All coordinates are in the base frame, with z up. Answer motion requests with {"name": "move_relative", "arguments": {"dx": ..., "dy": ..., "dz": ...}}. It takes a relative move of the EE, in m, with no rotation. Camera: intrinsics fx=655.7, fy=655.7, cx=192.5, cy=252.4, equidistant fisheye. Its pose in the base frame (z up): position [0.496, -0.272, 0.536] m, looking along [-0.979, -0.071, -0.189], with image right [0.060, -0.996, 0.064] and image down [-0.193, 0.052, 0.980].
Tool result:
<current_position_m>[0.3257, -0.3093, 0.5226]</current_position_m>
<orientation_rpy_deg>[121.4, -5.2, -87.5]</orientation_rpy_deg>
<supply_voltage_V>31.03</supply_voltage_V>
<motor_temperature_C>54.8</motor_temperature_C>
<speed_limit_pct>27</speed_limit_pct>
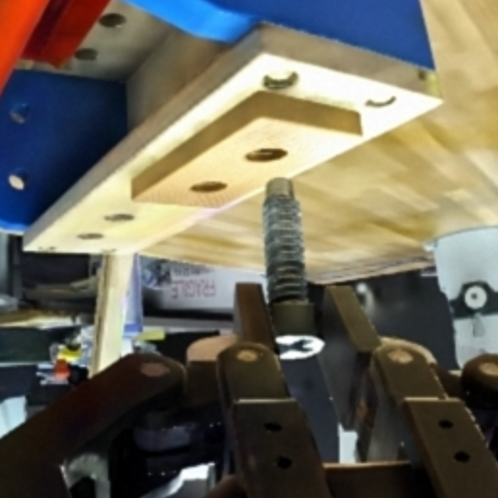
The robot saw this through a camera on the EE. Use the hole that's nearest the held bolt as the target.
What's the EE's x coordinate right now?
0.3257 m
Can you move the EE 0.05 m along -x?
{"name": "move_relative", "arguments": {"dx": -0.0500, "dy": 0.0000, "dz": 0.0000}}
